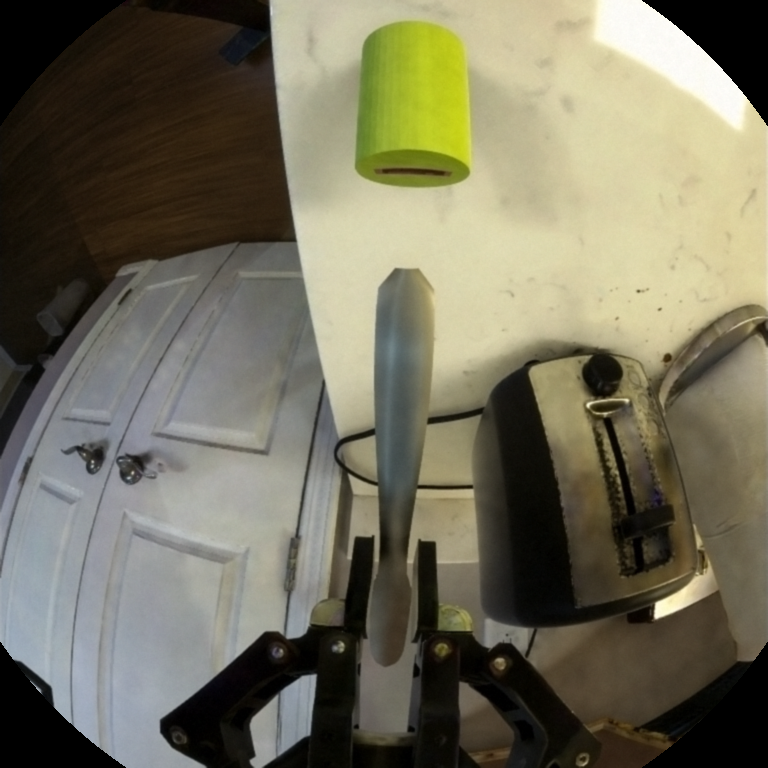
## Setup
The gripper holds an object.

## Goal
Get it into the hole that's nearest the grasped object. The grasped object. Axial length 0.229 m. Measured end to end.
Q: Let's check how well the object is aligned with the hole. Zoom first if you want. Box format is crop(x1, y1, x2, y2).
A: crop(190, 80, 570, 460)
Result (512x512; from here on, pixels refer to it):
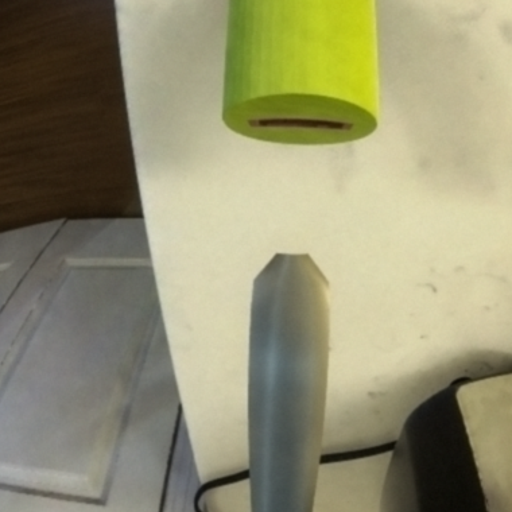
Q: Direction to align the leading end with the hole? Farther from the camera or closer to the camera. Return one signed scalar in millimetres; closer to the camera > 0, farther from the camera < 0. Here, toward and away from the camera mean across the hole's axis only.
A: -2
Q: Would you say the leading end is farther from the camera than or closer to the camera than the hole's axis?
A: Closer
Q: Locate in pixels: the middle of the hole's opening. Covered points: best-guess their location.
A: x=300, y=123
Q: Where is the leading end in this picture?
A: x=292, y=253
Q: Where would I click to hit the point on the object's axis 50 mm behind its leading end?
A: x=284, y=473
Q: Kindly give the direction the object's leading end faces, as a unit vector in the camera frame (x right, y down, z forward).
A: [0.02, -0.96, -0.29]
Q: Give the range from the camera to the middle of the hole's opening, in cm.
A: 10.1 cm
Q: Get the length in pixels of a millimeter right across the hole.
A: 4.6
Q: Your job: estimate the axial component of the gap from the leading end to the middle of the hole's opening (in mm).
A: 30 mm
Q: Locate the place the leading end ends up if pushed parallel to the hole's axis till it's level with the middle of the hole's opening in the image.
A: x=296, y=119
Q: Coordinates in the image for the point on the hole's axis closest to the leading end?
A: x=296, y=253
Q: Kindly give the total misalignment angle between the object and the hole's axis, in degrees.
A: 1°
